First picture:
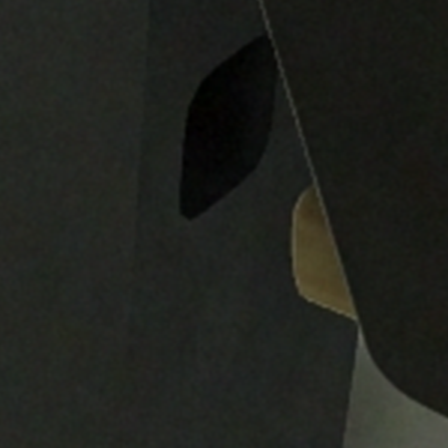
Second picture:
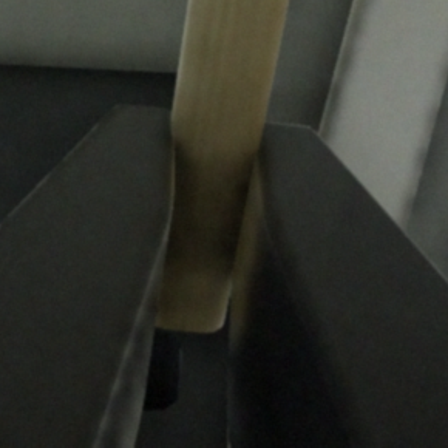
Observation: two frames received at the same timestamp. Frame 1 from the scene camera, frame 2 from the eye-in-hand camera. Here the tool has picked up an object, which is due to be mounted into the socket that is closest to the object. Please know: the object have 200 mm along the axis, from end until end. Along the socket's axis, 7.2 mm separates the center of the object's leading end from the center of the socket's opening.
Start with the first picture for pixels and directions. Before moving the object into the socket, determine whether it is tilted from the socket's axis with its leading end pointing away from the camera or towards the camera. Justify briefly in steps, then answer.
If it were straight, the object would be seen about 69° from end-on
It's seen about 61° from end-on
Its rear end leans 69 - 61 = 8° towards the camera, so its leading end points away from the camera
=> away
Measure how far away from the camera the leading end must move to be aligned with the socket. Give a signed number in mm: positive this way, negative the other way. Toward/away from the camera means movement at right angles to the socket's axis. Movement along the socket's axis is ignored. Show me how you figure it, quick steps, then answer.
The first picture: leading end at [322, 222], socket at [229, 126]
The second picture: leading end at [184, 304], socket at [128, 368]
Let g be the gap along the axis, d the offset away from the first picture's camera, and s the offset downward in the first picture
s ≈ 2.3 mm
In the first picture it looks 5.3 mm out along the axis: 0.91 g + 0.41 d = 5.3
In the second picture it looks 4.0 mm across the axis (right is positive): -0.77 d + 0.64 s = 4.0
Solving: g = 7.3 mm, d = -3.3 mm
=> 3.3
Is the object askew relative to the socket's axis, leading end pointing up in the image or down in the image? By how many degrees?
3° down
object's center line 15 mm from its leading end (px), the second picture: [208, 166]
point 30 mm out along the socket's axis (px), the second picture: [136, 50]
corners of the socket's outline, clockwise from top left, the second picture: [80, 325], [183, 331], [179, 412], [70, 406]
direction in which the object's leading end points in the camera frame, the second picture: [-0.09, 0.73, 0.68]
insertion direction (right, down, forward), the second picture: [-0.02, 0.81, 0.59]
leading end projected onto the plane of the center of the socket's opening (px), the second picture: [181, 372]
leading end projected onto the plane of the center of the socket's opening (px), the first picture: [182, 160]
